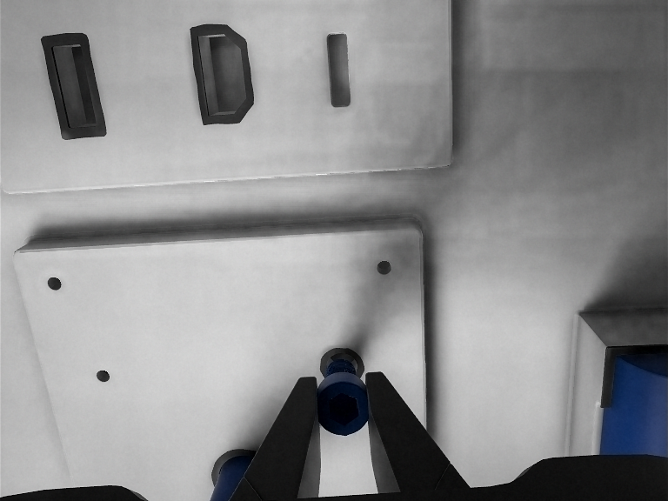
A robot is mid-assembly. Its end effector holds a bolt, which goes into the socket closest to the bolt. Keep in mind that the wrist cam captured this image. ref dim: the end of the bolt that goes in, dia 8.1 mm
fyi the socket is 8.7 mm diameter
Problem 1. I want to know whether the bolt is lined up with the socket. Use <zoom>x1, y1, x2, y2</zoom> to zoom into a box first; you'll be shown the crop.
<zoom>260, 320, 400, 460</zoom>
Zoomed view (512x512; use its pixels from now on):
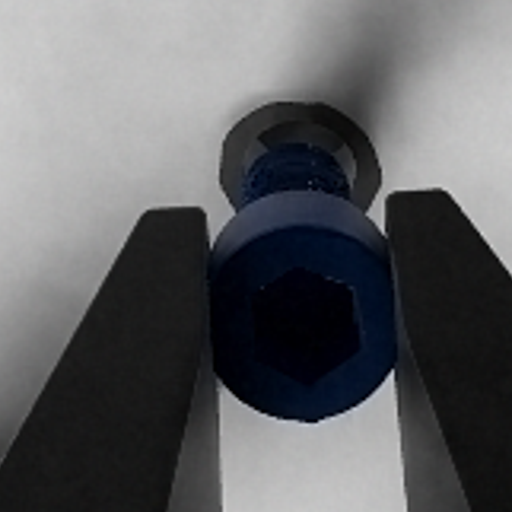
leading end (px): (295, 193)
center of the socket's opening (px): (298, 171)
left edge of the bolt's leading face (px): (240, 190)
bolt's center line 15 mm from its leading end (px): (299, 257)
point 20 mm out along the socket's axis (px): (289, 323)
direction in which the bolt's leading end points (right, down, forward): [0.00, -0.08, 1.00]
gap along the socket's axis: 3.1 mm
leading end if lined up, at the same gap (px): (297, 192)
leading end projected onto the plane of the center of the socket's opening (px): (296, 172)

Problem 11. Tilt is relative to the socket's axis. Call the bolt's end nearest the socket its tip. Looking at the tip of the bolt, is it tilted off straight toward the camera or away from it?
Away

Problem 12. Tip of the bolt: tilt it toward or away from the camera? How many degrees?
Toward, 15°

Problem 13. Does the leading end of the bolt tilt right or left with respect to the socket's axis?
left

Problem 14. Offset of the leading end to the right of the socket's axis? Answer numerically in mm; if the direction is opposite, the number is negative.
-0.2
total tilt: 15°
